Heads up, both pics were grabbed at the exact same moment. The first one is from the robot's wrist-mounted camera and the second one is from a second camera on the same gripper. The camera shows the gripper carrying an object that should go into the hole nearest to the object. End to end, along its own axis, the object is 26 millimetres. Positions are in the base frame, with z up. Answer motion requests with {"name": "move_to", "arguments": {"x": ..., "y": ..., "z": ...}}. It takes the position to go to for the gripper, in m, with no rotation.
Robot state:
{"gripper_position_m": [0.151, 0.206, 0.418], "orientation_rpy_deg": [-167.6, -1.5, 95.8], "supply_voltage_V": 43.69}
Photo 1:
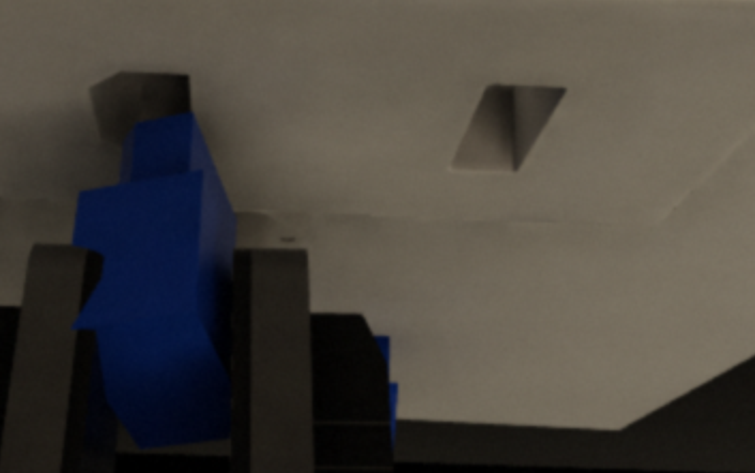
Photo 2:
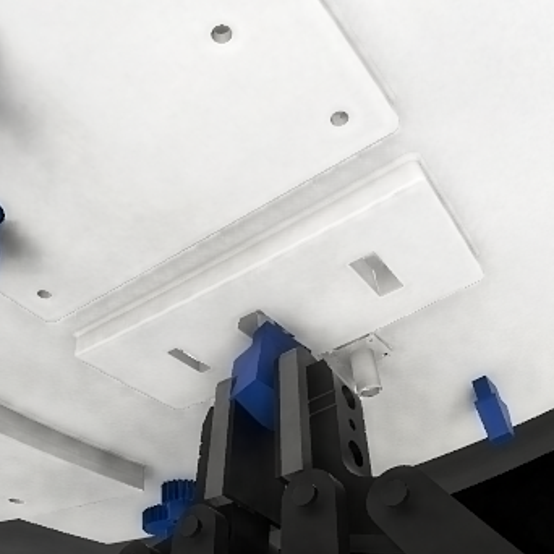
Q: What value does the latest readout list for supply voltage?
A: 43.69 V
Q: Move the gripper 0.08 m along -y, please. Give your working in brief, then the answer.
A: Now at [0.151, 0.206, 0.418]
Move by [0.000, -0.080, 0.000]
x: 0.151 + 0.000 = 0.151
y: 0.206 - 0.080 = 0.126
z: 0.418 + 0.000 = 0.418
Answer: {"name": "move_to", "arguments": {"x": 0.151, "y": 0.126, "z": 0.418}}
